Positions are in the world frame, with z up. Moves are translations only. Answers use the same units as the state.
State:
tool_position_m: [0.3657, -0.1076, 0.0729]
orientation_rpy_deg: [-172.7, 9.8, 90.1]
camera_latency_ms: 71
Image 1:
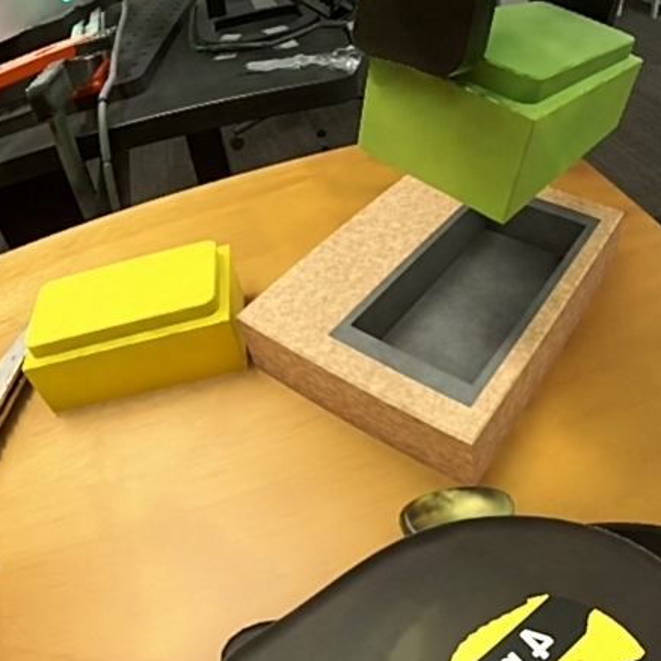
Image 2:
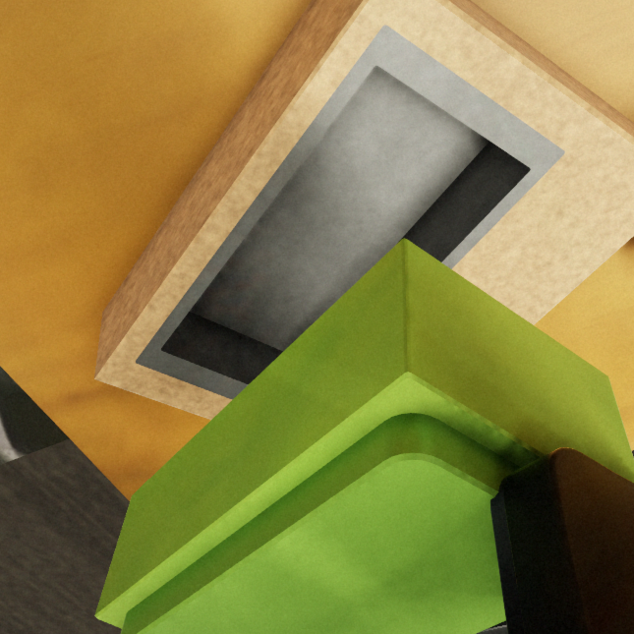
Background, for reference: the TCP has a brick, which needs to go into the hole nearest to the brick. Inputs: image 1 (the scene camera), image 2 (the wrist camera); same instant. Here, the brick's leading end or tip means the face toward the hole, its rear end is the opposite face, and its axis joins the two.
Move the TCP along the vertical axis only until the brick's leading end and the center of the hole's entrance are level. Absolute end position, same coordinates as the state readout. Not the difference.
[0.3657, -0.1076, 0.0339]
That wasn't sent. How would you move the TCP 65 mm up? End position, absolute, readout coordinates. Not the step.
[0.3657, -0.1076, 0.1379]
